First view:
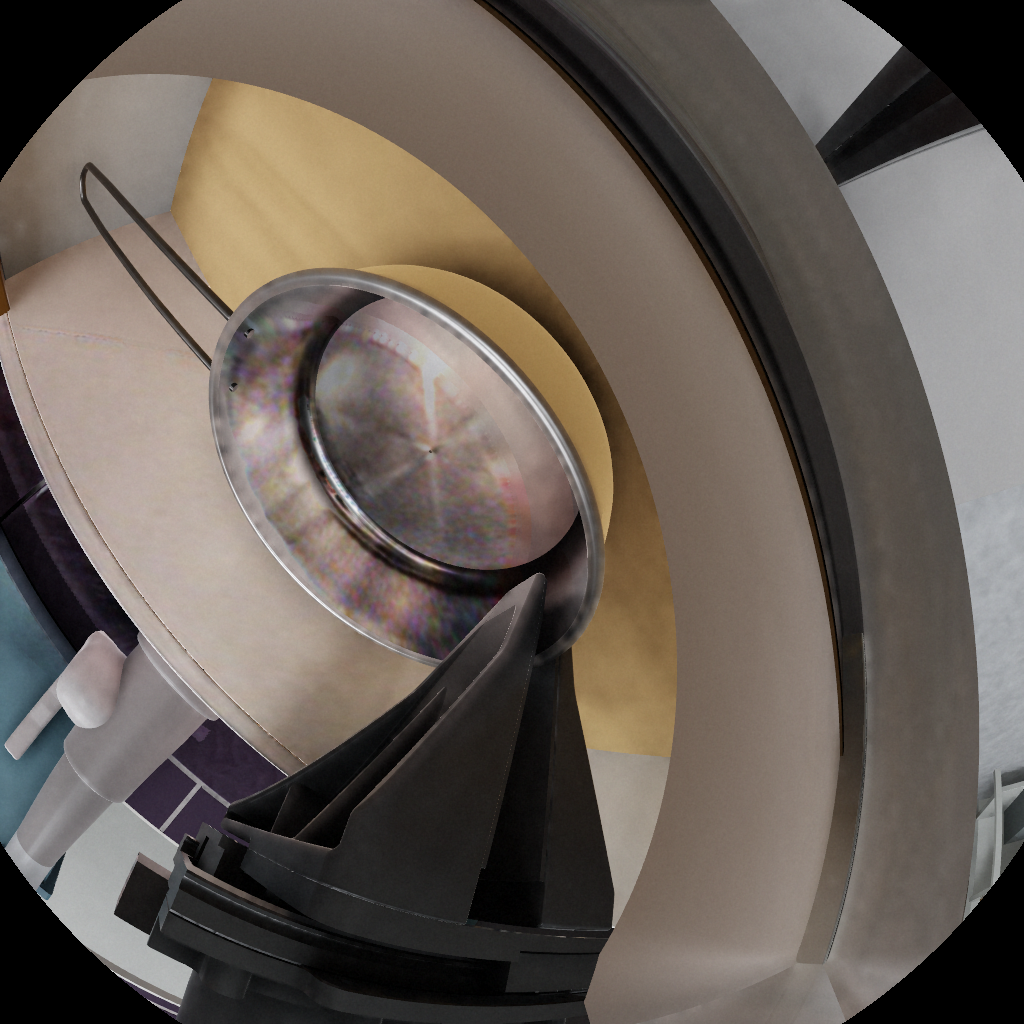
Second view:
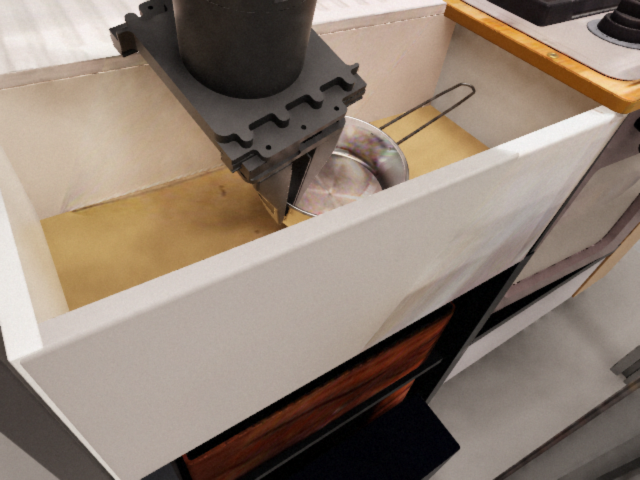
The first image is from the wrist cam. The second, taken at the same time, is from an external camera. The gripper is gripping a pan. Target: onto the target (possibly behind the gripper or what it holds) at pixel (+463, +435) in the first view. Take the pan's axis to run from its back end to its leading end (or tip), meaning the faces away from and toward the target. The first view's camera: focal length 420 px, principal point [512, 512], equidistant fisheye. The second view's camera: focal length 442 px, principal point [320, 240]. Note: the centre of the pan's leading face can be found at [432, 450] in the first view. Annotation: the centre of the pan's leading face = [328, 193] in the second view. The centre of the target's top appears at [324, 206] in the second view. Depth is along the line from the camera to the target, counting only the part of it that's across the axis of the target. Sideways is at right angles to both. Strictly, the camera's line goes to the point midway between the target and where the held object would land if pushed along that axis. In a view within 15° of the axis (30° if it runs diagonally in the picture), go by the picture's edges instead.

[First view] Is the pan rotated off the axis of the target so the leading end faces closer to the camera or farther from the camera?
farther

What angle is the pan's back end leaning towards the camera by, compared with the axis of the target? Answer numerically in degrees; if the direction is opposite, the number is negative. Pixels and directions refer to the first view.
+6

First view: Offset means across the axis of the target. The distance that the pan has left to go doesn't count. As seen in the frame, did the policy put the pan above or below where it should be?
Above
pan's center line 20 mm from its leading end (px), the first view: [386, 493]
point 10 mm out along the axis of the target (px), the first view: [442, 453]
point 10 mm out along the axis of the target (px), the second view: [326, 196]
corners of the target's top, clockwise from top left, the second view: [38, 219], [429, 103], [555, 196], [105, 422]
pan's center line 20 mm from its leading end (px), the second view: [332, 173]
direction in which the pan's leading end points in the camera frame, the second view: [-0.11, 0.58, 0.80]
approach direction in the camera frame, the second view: [-0.10, 0.67, 0.74]
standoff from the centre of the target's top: 12 mm
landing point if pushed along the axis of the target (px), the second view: [327, 205]
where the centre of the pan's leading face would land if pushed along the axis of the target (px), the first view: [458, 429]

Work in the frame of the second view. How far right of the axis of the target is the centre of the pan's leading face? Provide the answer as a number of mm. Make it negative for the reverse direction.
+2

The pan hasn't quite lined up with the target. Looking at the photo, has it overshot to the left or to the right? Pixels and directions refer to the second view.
It has overshot to the right.

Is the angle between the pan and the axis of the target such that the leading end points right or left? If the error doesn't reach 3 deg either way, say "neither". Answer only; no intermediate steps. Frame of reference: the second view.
neither

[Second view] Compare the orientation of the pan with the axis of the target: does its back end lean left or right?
right

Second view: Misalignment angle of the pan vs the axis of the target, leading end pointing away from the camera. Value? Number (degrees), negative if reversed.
+6

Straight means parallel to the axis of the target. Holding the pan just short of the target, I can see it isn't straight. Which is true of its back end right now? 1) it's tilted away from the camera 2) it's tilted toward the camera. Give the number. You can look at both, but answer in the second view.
2
